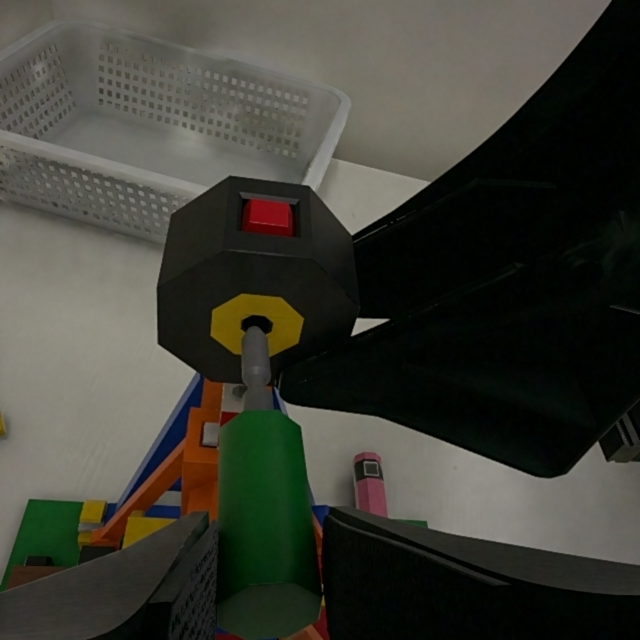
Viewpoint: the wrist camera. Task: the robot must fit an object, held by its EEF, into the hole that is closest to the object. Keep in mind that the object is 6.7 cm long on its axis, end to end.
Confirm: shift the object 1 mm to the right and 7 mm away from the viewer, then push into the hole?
No. Swing the object's rear end 3.0° to the left and 11.2° away from the viewer, pivoting on its leading end. Then make that move, and slide it straight in.
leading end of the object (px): (254, 330)
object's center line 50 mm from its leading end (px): (263, 513)
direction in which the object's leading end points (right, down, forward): [-0.12, -0.59, 0.80]
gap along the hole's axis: 7 mm
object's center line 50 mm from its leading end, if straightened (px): (247, 543)
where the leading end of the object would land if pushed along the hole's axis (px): (254, 308)
